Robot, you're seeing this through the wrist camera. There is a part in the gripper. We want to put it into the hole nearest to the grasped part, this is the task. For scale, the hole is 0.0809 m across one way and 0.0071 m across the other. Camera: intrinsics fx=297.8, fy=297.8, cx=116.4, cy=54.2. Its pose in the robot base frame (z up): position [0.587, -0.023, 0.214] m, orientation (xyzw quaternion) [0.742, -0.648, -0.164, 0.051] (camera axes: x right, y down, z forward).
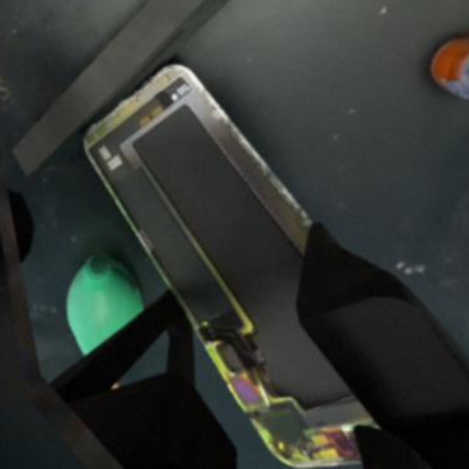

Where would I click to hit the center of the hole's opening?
[127, 85]
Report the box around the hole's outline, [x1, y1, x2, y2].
[75, 28, 187, 134]
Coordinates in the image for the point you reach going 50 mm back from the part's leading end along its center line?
[181, 184]
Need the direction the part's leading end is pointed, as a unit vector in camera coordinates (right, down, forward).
[-0.55, -0.78, 0.28]
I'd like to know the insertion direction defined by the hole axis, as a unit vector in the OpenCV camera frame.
[-0.59, -0.73, 0.34]
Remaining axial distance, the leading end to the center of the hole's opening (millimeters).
2 mm
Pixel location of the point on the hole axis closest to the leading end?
[129, 89]
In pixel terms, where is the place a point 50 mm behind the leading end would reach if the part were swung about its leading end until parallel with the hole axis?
[186, 181]
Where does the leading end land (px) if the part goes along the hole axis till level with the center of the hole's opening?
[121, 96]
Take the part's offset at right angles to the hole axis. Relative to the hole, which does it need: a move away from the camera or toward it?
toward
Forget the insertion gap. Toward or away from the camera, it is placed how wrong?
Too far away from the camera
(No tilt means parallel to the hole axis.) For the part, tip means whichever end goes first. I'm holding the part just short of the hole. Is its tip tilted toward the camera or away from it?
Toward the camera.
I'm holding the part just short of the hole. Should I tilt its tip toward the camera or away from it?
Away from the camera.
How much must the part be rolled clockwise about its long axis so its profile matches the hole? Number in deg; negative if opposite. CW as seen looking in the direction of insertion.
0
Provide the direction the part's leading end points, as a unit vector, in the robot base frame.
[0.59, 0.70, -0.40]
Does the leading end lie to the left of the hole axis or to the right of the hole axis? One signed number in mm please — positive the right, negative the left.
-6
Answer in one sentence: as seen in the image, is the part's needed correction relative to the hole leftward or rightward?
Its needed correction is rightward.
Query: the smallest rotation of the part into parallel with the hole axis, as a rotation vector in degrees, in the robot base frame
[0, 3, 4]
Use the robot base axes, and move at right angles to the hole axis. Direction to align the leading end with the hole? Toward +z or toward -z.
+z
